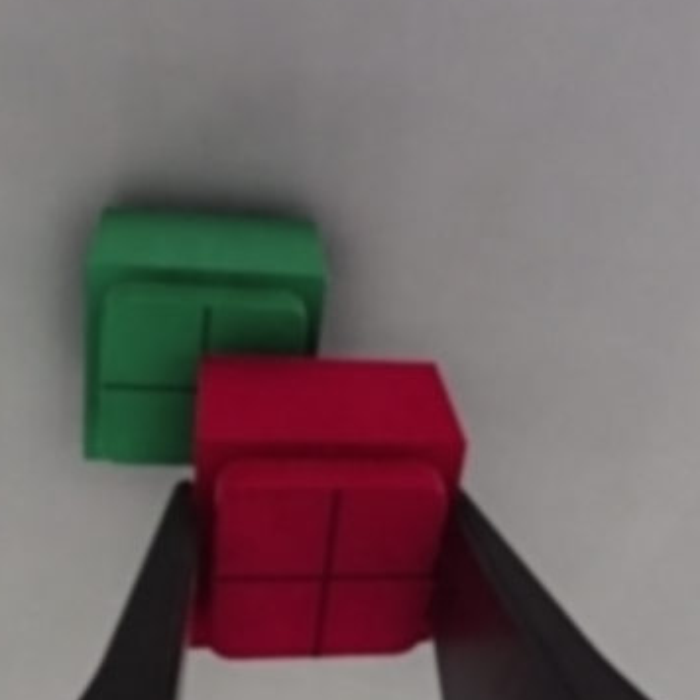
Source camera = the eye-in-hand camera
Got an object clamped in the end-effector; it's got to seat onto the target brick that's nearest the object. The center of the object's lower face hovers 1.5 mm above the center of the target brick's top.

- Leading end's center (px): [310, 455]
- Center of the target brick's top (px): [201, 389]
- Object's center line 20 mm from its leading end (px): [323, 554]
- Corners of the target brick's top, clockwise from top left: [100, 296], [310, 308], [290, 471], [96, 468]
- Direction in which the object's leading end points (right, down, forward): [-0.15, -0.40, 0.90]
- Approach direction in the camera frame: [-0.16, -0.42, 0.89]
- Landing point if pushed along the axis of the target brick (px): [309, 448]
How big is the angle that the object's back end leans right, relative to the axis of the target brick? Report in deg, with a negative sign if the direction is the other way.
-0.4
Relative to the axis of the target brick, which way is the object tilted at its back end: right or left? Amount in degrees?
Left, 0.4°
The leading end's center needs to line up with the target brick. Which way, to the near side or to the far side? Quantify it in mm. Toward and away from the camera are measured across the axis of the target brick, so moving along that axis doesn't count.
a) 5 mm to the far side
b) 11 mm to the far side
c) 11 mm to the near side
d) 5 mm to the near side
c
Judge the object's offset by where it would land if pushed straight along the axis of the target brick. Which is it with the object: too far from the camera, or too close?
Too far from the camera, 11 mm.
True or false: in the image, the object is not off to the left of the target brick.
True
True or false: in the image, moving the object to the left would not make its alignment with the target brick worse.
True
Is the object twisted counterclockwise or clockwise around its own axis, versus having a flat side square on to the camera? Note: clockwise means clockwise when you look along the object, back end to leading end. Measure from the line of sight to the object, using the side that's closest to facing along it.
Clockwise
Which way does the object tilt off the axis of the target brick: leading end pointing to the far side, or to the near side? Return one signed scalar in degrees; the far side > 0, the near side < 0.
+1.3
